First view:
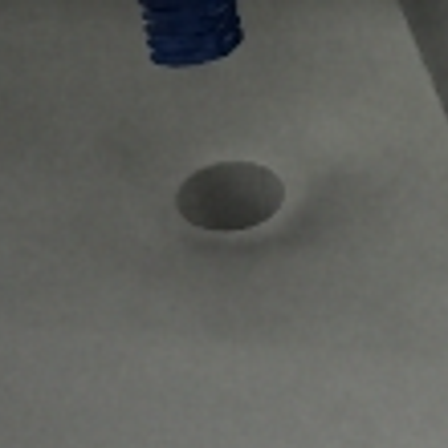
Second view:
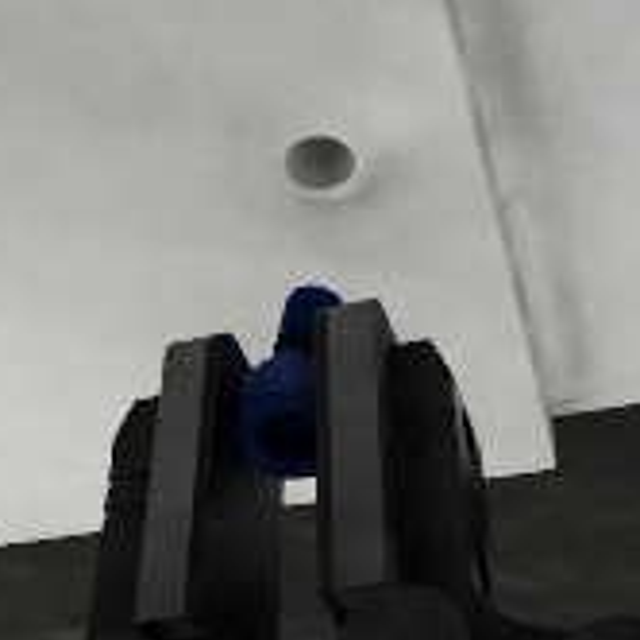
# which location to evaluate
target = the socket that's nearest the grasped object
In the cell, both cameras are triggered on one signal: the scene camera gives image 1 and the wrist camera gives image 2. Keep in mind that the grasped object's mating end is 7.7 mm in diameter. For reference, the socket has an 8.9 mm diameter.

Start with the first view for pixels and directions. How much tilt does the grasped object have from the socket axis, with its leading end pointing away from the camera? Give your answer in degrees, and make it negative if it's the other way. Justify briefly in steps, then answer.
If it were straight, the grasped object would be seen about 52° from end-on
It's seen about 70° from end-on
Its rear end leans 70 - 52 = 18° farther from the camera, so its leading end points closer to the camera
Answer: -18

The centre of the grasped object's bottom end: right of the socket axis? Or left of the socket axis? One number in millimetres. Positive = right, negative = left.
-0.9

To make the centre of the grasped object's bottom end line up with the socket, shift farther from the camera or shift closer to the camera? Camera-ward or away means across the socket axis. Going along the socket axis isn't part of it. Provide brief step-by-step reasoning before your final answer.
The first view: leading end at x=197, y=48, socket at x=230, y=194
The second view: leading end at x=315, y=309, socket at x=319, y=164
Let g be the gap along the axis, d the offset away from the first view's camera, and s the offset to the right in the first view
s ≈ -0.9 mm
In the first view it looks 12.0 mm out along the axis: 0.76 g + 0.65 d = 12.0
In the second view it looks 17.7 mm out along the axis: 0.68 g - 0.73 d - 0.11 s = 17.7
Solving: g = 20.3 mm, d = -5.2 mm
Answer: farther
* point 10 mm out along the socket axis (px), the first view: x=217, y=104
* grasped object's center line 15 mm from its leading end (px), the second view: x=301, y=377
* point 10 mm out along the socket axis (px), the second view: x=318, y=219
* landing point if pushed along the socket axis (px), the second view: x=318, y=194
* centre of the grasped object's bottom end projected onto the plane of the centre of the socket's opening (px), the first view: x=225, y=235

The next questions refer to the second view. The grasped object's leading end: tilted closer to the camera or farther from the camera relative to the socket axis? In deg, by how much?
17° farther

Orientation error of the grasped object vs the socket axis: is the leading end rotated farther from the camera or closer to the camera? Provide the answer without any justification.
farther
